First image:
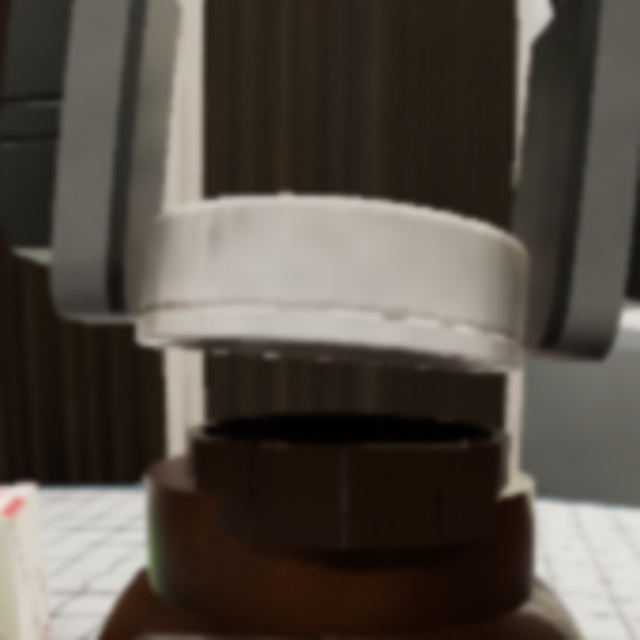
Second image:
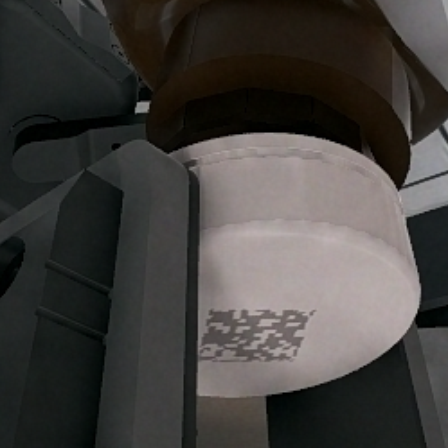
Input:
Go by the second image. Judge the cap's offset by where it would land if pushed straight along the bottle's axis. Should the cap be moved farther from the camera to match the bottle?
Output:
Yes
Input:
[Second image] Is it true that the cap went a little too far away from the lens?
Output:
No
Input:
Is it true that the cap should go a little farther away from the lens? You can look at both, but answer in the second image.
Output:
Yes
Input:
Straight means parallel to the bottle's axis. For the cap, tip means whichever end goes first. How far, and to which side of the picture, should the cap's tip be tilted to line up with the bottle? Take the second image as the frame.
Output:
6.1° to the right
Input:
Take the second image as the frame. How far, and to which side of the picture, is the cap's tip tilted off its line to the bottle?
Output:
6.1° to the left
